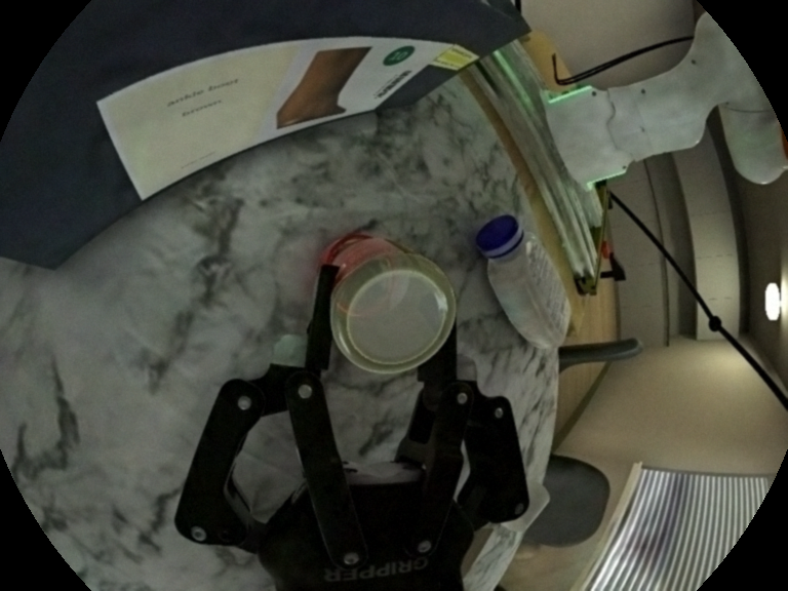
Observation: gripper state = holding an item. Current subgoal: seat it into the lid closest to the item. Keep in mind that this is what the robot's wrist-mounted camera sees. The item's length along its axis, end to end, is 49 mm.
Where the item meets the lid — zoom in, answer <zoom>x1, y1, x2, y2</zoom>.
<zoom>240, 190, 500, 450</zoom>
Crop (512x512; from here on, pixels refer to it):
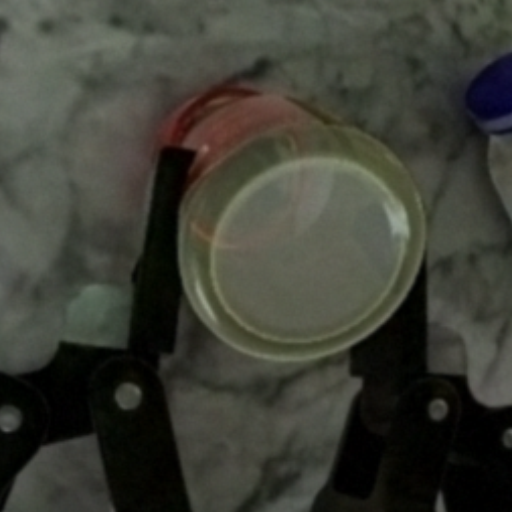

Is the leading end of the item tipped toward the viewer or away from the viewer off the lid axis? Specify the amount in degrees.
Away, 24°

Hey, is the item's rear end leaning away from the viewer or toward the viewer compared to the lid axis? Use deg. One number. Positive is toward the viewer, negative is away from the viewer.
24

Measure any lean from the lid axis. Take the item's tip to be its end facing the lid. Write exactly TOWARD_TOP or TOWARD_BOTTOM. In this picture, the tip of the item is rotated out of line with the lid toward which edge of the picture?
TOWARD_TOP

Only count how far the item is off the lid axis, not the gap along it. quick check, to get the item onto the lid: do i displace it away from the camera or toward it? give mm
away from the camera, 6 mm

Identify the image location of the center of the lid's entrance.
[243, 165]

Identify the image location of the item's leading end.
[255, 176]

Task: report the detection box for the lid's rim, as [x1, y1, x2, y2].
[175, 93, 303, 239]

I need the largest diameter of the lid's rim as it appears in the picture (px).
149 px

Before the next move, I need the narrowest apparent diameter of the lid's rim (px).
127 px

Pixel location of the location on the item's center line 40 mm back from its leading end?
[298, 239]

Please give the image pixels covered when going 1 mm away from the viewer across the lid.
3.2

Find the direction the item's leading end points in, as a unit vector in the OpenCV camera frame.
[-0.27, -0.33, 0.90]

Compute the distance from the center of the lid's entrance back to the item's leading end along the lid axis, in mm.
14 mm

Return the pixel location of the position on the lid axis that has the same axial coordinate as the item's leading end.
[271, 158]

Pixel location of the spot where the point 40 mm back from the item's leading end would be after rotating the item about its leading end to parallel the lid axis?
[366, 155]
